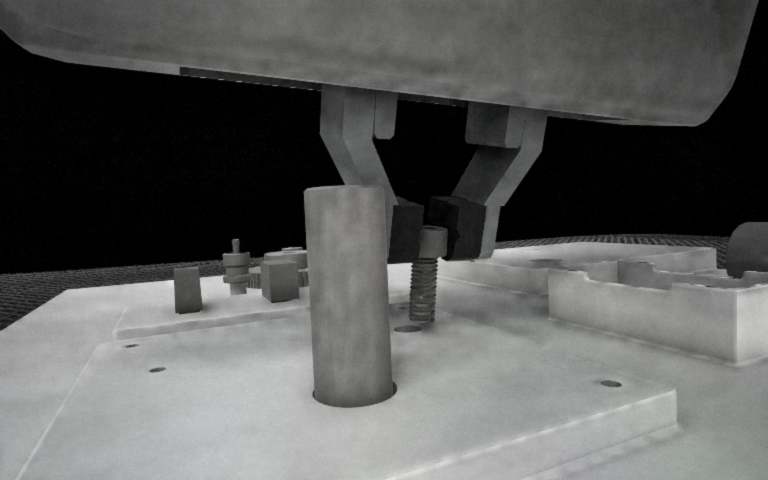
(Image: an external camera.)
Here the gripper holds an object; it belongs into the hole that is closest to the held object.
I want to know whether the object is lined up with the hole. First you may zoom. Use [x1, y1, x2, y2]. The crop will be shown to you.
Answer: [350, 230, 490, 370]
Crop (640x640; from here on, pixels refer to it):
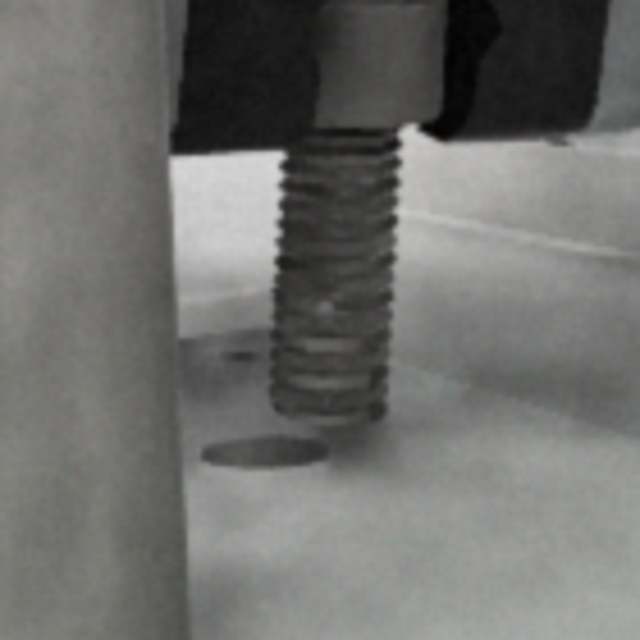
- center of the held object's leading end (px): (327, 406)
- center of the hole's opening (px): (265, 450)
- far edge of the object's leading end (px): (325, 387)
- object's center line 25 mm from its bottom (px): (346, 41)
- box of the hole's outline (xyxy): [200, 434, 331, 467]
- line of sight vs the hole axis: 75.8°
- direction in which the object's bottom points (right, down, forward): [-0.04, 0.99, 0.15]
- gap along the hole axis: 0.003 m
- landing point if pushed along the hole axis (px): (328, 448)
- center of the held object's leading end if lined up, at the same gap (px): (263, 408)
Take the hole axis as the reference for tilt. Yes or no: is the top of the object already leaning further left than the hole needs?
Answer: no
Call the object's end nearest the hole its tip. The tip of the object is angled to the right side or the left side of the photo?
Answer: It is angled to the left side.
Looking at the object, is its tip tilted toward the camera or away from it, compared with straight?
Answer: away
